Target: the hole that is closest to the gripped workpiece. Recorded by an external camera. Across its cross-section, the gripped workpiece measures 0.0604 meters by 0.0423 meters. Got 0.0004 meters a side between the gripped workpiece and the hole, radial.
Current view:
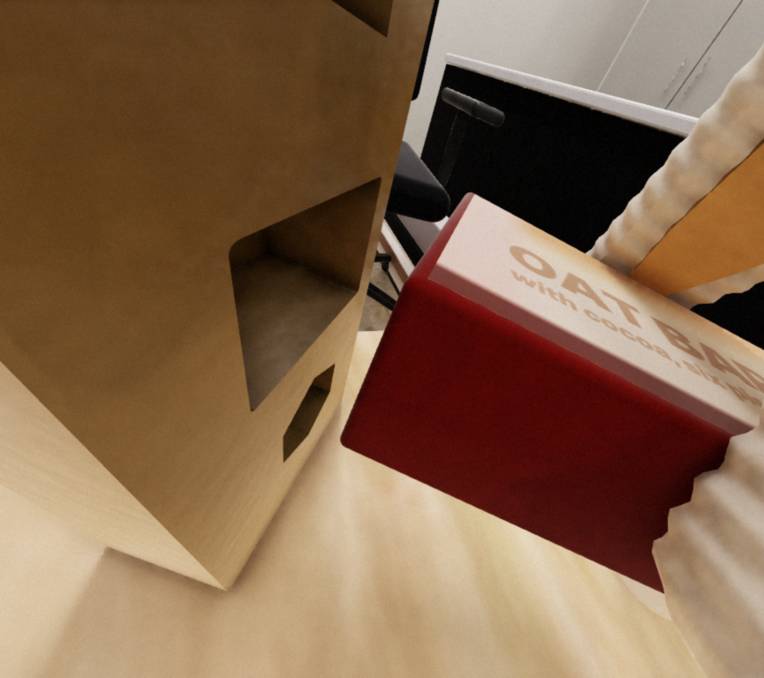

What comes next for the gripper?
Swing the gripped workpiece's back end 4° toward the top of the picture, pivoting on its leading end. Shift the gripped workpiece 4.3 mm toward the bottom of the picture and 7.7 mm further from the camera. Then push it straight in.
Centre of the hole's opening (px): (325,279)
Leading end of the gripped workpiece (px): (411,297)
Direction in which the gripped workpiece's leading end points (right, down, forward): [-0.89, -0.44, -0.06]
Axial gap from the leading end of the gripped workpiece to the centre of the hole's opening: 23.7 mm
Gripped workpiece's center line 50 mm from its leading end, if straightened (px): (597,377)
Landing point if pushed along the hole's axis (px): (320,258)
